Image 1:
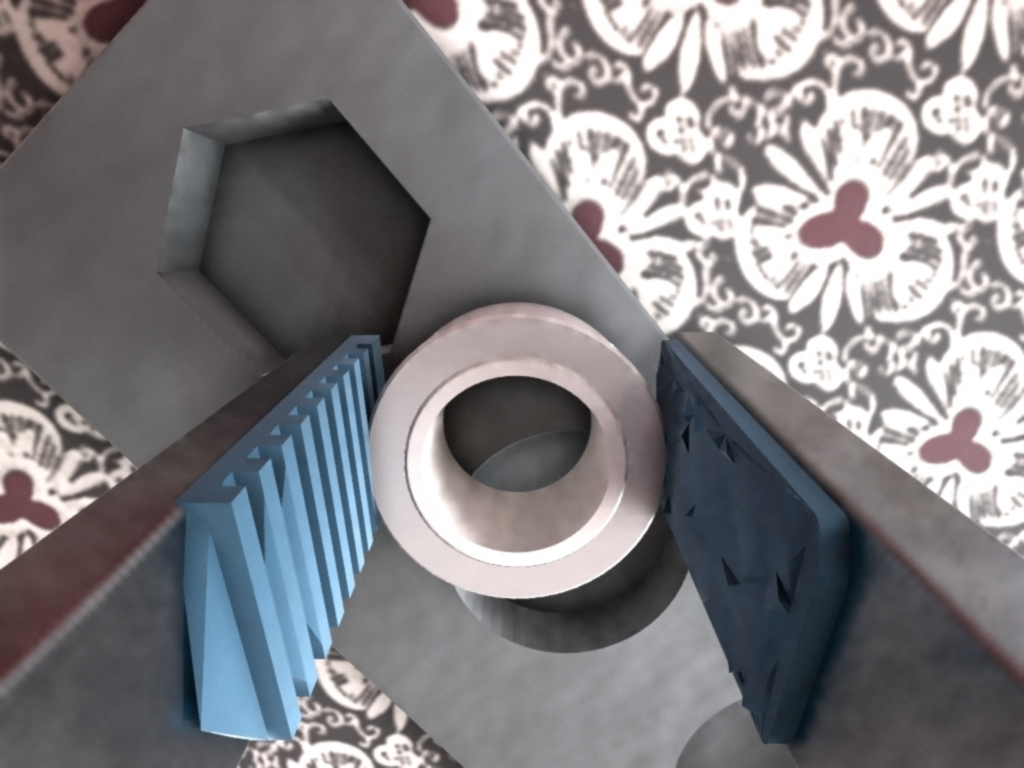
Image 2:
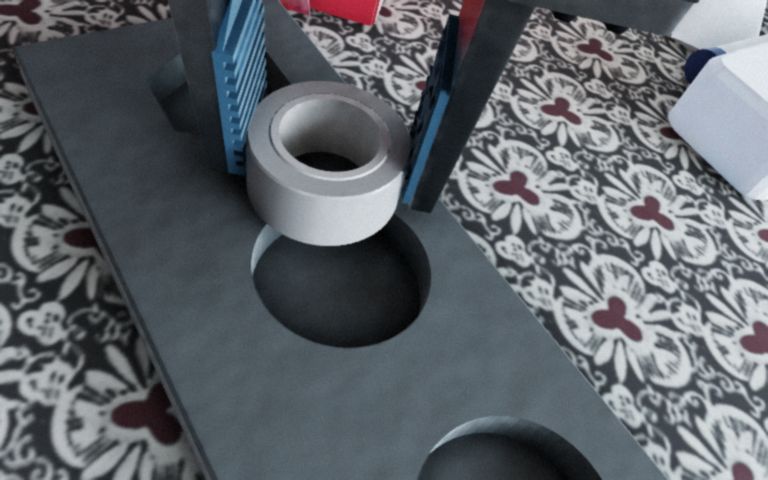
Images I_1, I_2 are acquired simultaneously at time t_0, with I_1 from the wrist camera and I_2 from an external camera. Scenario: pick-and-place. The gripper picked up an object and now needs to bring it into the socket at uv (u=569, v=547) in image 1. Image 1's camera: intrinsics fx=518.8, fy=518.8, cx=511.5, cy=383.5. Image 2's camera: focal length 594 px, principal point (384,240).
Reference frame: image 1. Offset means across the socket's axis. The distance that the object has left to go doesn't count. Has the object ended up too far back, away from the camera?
No

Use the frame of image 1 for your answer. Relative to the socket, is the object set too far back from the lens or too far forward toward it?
Too far forward toward the lens, 24.1 mm.

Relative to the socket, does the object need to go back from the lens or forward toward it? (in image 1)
Back from the lens, 24.1 mm.

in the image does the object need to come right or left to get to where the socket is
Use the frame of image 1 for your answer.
right

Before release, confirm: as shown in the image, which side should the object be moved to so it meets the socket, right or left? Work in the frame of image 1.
Right
